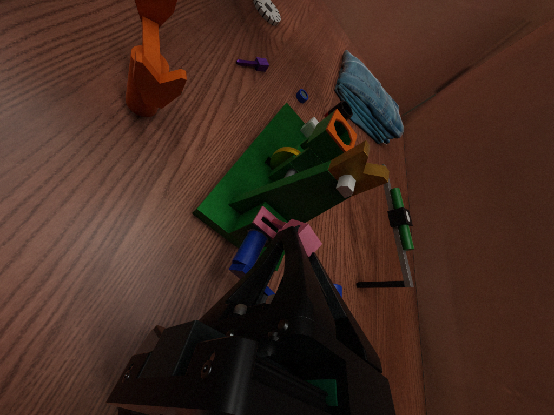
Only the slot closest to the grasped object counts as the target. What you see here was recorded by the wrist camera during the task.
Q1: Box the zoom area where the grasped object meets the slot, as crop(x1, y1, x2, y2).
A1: crop(230, 180, 330, 280)
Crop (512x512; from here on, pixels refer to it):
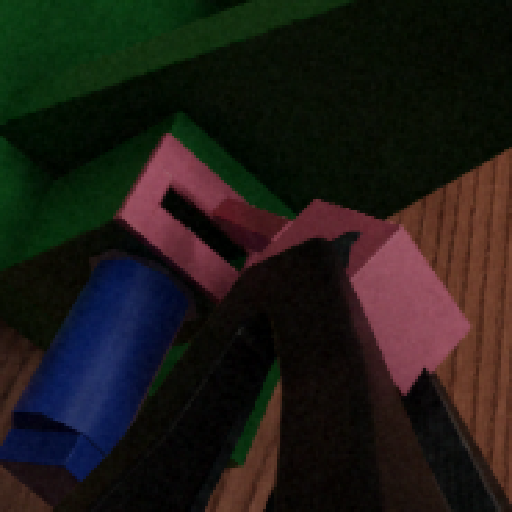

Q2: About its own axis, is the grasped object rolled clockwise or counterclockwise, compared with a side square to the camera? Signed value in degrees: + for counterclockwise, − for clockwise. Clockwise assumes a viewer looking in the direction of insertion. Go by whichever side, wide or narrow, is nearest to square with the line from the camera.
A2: -25

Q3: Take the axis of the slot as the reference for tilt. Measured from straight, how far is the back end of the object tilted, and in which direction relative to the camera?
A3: 18°, toward the camera

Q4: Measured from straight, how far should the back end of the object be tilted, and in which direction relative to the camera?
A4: 18°, away from the camera
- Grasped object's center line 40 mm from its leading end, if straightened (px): (419, 182)
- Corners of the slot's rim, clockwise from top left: (174, 180), (256, 252), (244, 276), (161, 204)
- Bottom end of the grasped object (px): (246, 245)

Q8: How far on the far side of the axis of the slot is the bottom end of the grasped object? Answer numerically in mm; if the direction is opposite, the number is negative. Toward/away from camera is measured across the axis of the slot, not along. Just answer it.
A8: -2.4

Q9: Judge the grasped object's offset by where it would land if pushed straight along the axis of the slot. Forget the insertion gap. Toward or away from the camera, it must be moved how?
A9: Away from the camera
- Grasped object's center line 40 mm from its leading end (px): (383, 305)

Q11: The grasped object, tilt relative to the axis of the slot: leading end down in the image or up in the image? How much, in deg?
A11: Up, 20°

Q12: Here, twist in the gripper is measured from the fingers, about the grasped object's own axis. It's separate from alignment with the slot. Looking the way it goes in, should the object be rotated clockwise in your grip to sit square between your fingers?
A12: No

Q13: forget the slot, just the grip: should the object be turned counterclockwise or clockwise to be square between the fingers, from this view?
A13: counterclockwise
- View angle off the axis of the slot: 39°
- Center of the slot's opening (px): (209, 229)
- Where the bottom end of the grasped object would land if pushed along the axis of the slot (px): (209, 258)
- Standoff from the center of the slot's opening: 10.6 mm
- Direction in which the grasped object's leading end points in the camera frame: [-0.46, -0.12, 0.88]
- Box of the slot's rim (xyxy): [161, 180, 256, 276]

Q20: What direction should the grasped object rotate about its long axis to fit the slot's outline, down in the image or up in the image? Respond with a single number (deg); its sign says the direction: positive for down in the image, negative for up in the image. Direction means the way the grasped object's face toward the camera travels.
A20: 7

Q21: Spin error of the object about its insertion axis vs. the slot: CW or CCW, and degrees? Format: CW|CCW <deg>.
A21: CW 7
